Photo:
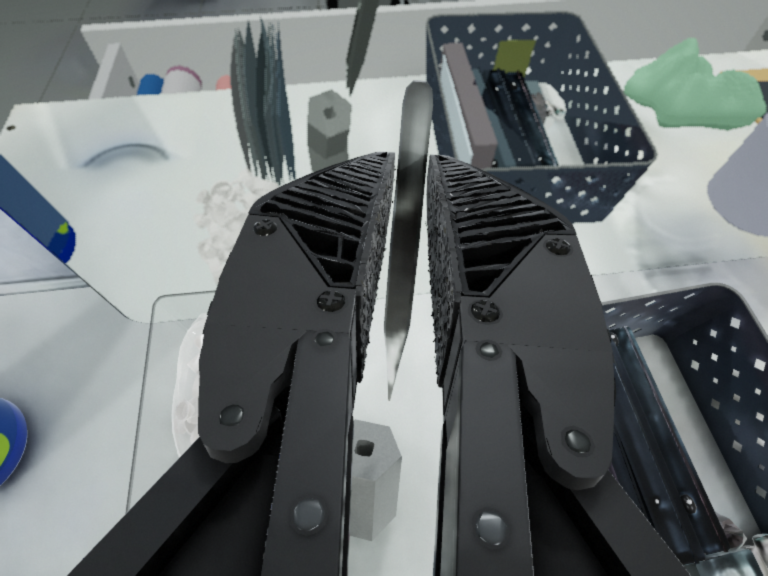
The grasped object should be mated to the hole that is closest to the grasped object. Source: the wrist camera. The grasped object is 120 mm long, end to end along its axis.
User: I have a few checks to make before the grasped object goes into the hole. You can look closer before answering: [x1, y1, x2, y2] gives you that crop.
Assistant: [290, 290, 460, 460]
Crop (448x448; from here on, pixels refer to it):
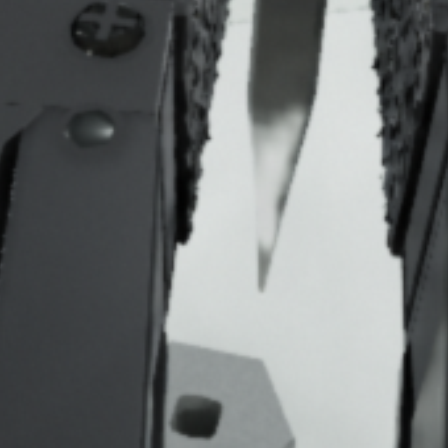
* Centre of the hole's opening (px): (196, 416)
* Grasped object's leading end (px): (264, 277)
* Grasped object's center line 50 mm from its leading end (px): (289, 12)
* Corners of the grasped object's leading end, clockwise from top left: (264, 262), (272, 263), (265, 293), (257, 291)
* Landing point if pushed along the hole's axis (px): (255, 408)
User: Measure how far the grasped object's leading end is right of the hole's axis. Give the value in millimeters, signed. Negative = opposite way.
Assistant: 10.1
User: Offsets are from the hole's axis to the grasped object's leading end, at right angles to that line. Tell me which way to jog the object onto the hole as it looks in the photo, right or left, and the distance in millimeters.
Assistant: Left, 10.1 millimeters
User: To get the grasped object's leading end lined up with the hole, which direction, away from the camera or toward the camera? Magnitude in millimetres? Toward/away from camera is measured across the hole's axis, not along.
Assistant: Toward, 2.3 mm
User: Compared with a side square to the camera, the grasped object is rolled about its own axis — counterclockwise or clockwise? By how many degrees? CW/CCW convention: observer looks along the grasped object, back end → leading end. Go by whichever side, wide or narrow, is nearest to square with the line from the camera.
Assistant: Clockwise, 6.6 degrees
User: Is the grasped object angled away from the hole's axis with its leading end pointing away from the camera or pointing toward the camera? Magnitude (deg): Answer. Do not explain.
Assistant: Toward, 0.9 degrees
